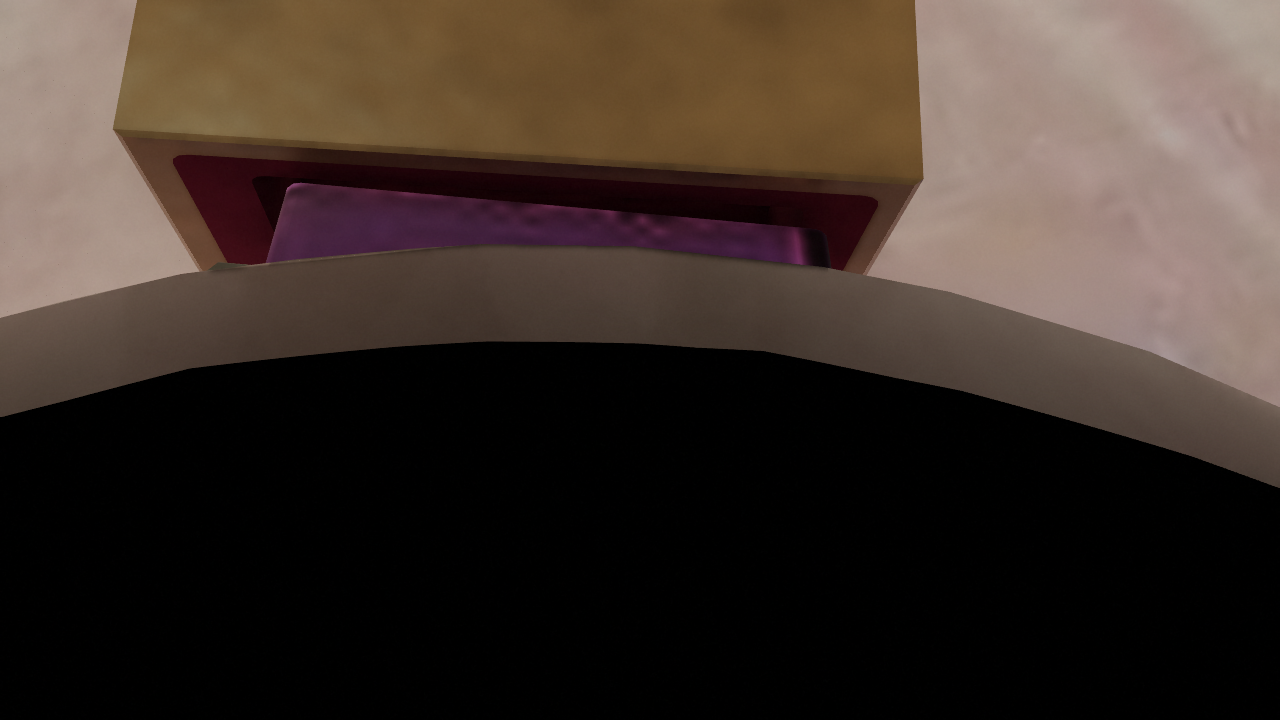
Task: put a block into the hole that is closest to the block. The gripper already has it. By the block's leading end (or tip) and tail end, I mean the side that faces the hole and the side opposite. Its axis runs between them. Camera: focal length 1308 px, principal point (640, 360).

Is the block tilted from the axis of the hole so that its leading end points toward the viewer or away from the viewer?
away

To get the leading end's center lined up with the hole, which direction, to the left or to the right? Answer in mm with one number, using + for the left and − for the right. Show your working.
Leading end at (553, 301), hole at (531, 250)
Gap along the axis ≈ 7.9 mm
Pushed straight in, it lands at (556, 243)
Its miss has a component of 24.0 px to the right
Scale that way ≈ 7.88 px/mm
Offset = 24.0 / 7.88 = 3.0 mm
Final answer: 3.0

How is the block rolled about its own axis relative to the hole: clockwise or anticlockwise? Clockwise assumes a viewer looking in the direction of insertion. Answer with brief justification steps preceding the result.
Across its leading end, its midline runs from (295, 280) to (802, 322)
Matched to the hole, that would run from (295, 287) to (804, 315)
So it's rolled about 2° clockwise
Final answer: clockwise

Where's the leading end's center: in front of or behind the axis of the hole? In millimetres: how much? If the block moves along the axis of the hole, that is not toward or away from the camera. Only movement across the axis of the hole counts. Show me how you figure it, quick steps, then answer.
Leading end at (553, 301), hole at (531, 250)
Gap along the axis ≈ 7.9 mm
Pushed straight in, it lands at (556, 243)
Its miss has a component of 8.6 px toward the viewer
Scale that way ≈ 3.28 px/mm
Offset = 8.6 / 3.28 = 2.6 mm
Final answer: in front, 2.6 mm

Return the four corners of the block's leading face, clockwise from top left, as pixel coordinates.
(284, 180), (830, 229), (778, 403), (303, 366)

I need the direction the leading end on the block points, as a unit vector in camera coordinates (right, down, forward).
[0.00, -0.73, 0.68]
